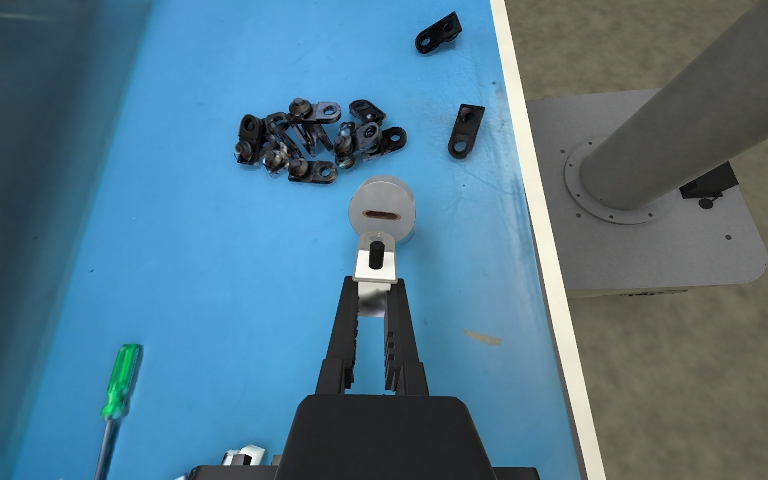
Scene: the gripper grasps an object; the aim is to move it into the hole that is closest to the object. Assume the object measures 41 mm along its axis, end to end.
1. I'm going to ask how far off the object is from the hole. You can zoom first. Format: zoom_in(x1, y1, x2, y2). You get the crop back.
zoom_in(310, 170, 430, 290)
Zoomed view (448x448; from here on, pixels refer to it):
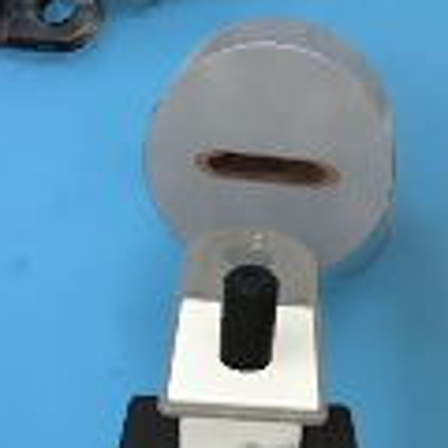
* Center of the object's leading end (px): (250, 230)
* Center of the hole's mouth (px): (267, 169)
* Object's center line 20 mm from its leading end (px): (247, 307)
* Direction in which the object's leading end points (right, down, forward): [0.00, -0.49, 0.87]
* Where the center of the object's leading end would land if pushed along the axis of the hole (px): (266, 167)
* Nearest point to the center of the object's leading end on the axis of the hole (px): (251, 231)
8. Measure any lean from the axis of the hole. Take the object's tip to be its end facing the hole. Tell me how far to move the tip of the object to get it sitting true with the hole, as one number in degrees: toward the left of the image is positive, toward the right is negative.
-5°
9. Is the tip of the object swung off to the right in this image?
No.
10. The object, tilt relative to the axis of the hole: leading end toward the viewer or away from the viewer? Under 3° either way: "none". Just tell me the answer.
none
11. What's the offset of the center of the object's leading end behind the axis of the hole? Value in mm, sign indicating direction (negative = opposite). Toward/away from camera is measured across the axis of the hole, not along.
0
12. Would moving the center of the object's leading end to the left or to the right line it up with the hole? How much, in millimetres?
0 mm
